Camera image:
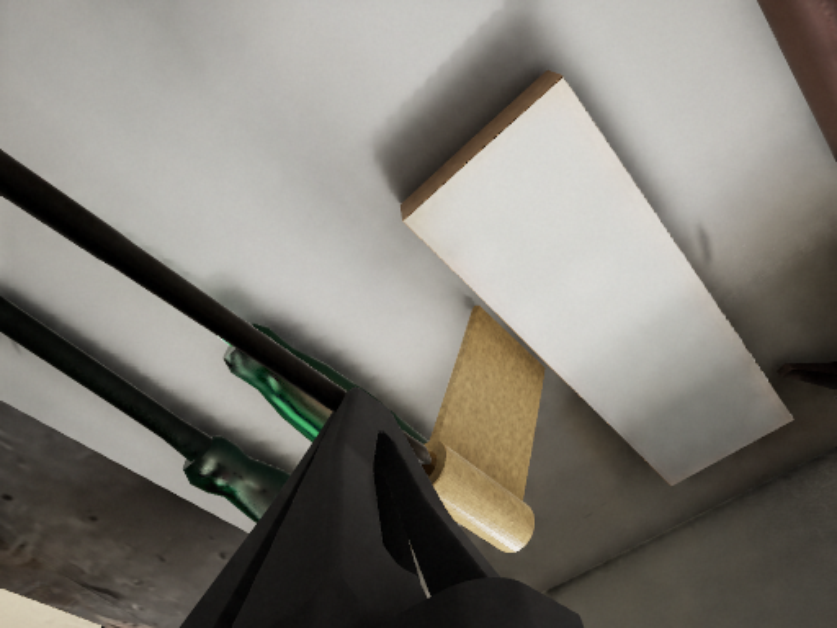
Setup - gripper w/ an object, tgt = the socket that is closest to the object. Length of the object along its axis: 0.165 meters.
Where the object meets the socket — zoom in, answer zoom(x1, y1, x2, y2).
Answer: zoom(350, 390, 520, 560)
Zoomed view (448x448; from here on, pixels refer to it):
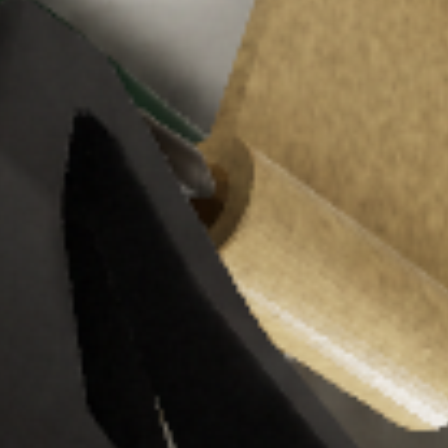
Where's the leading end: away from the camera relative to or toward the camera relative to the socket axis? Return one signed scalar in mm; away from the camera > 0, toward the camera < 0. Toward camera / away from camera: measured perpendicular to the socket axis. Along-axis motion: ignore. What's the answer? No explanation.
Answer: -2
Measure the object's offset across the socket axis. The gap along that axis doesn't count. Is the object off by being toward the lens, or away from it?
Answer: Toward the lens, 2 mm.
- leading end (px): (208, 190)
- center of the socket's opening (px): (198, 202)
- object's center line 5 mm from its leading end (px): (181, 171)
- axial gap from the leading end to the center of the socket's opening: 1 mm
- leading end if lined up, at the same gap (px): (190, 196)
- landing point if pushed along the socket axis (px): (217, 196)
